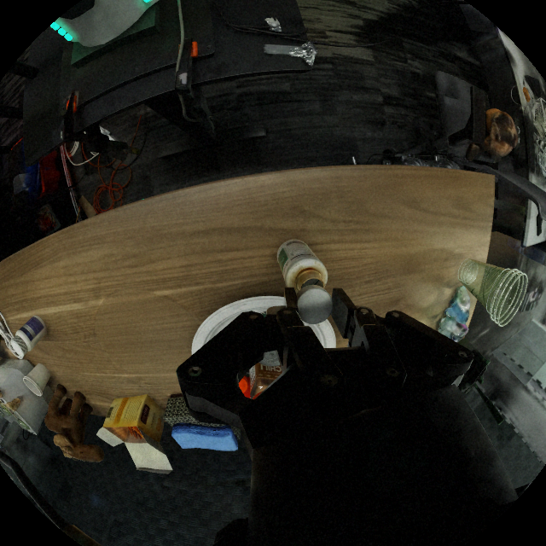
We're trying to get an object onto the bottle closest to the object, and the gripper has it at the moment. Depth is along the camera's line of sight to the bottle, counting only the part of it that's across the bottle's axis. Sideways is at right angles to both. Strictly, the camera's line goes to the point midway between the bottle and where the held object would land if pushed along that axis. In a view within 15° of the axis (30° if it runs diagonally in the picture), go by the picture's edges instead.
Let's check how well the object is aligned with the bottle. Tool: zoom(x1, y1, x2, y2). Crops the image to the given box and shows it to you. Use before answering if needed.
zoom(260, 230, 360, 330)
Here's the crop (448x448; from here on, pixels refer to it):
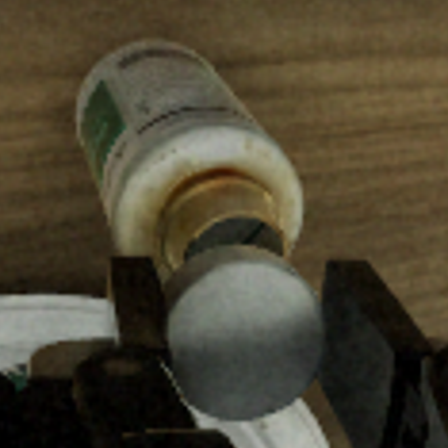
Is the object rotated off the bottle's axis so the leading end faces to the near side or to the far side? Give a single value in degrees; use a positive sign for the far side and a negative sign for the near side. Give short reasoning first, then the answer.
If it were straight, the object would be seen about 34° from end-on
It's seen about 20° from end-on
Its rear end leans 34 - 20 = 14° to the near side, so its leading end points to the far side
So: 14
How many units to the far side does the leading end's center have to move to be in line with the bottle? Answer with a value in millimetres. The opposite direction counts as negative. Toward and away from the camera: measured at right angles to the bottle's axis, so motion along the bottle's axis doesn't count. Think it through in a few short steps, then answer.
Leading end at (232, 325), bottle at (236, 262)
Gap along the axis ≈ 31.7 mm
Pushed straight on, it lands at (191, 242)
Its miss has a component of 39.1 px to the near side
Scale that way ≈ 4.42 px/mm
Offset = 39.1 / 4.42 = 8.8 mm
So: 8.8
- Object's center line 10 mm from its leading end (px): (244, 342)
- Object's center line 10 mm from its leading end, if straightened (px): (248, 357)
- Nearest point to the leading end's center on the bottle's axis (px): (282, 346)
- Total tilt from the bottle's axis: 15°
